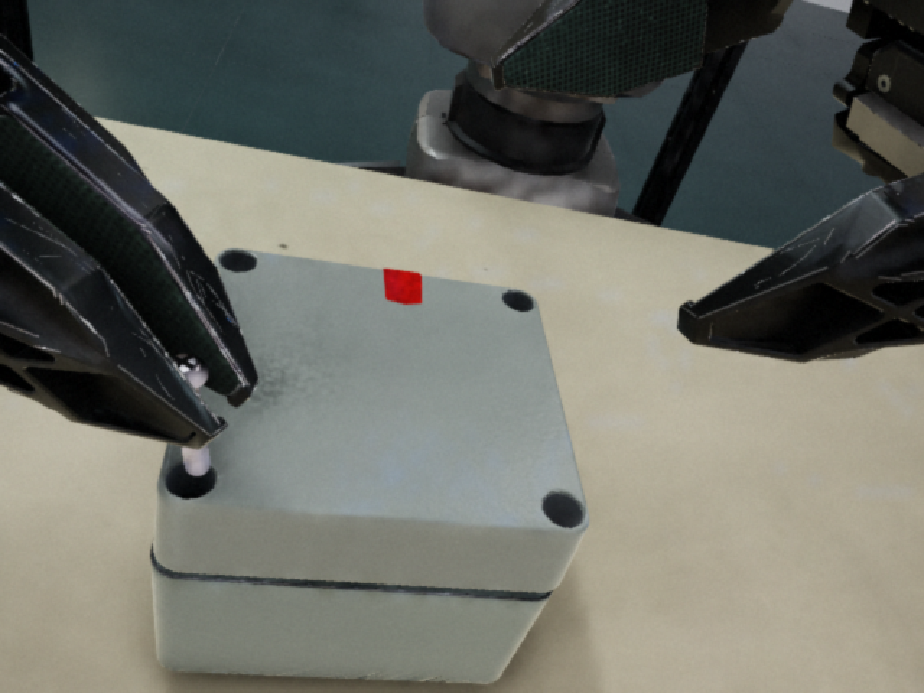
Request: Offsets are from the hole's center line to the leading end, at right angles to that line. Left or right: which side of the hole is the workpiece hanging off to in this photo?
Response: right
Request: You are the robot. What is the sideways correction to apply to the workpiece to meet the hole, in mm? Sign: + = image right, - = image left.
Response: -1 mm
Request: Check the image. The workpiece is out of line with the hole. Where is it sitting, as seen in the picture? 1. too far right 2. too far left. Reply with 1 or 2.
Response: 1
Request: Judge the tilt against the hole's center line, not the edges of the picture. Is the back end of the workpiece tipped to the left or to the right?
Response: left
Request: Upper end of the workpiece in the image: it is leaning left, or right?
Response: left
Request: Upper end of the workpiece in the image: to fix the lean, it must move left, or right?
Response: right
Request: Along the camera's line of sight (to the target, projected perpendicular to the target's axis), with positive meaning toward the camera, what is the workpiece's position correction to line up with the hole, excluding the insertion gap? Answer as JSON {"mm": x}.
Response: {"mm": 1}
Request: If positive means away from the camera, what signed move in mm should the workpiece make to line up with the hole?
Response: -1 mm
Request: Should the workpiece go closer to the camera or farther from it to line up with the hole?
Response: Closer
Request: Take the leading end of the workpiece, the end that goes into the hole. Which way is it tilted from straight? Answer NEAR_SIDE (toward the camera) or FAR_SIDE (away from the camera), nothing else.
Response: NEAR_SIDE
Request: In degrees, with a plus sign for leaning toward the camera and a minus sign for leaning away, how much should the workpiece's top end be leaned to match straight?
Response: +4.1°
